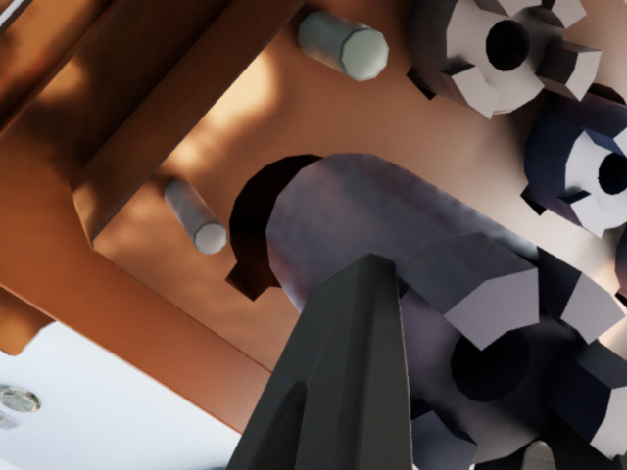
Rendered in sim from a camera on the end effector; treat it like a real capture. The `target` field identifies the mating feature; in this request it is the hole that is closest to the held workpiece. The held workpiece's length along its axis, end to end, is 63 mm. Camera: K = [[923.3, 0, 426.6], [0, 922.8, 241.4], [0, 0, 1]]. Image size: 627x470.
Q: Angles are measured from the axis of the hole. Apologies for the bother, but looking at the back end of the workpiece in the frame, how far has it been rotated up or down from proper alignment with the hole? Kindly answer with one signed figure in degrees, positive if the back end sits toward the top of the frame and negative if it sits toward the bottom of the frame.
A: +4°
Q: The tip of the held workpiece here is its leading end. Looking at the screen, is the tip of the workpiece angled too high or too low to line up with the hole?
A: Too low
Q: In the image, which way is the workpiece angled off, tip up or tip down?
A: Tip down
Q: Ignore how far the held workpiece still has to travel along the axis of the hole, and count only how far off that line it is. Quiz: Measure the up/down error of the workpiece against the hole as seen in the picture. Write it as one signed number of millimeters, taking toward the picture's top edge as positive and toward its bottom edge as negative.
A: +13.5 mm
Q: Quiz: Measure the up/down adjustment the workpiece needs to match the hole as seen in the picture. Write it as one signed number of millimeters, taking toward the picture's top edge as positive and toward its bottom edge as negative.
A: -13.5 mm
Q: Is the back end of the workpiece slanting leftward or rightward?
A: It slants leftward.
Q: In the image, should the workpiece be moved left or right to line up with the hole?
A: Right
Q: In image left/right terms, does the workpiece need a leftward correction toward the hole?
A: No
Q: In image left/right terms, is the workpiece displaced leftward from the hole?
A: Yes
